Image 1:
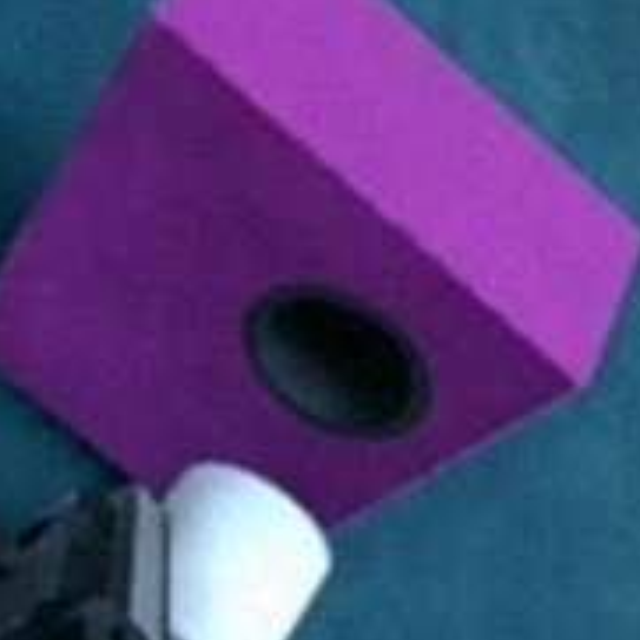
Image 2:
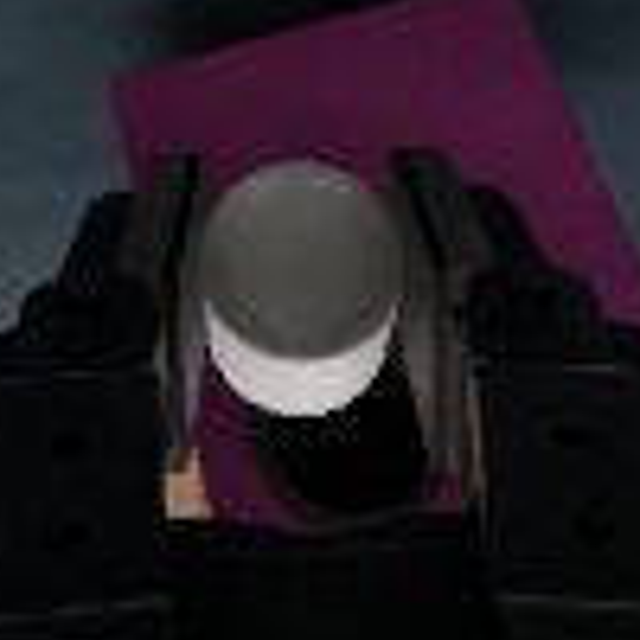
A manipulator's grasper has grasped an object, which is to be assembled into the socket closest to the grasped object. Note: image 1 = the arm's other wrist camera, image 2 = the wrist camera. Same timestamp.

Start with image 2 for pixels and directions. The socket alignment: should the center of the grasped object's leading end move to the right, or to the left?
Right

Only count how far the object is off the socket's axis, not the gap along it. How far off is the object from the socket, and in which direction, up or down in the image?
9.5 mm up

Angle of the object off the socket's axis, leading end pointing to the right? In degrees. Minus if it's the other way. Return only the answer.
-1

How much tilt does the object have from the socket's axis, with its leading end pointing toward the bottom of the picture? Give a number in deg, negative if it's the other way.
+5

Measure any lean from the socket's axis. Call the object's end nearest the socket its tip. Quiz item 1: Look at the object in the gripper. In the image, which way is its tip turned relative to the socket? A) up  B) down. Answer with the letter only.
B
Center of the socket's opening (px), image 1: [333, 366]
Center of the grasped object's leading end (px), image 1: [253, 524]
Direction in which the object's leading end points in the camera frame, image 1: [0.50, -0.64, 0.59]
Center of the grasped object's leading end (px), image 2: [298, 319]
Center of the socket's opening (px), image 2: [352, 419]
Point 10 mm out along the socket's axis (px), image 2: [355, 408]
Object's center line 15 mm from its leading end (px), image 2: [299, 283]
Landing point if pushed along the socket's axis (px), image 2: [297, 353]
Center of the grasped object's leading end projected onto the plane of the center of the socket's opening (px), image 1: [319, 415]
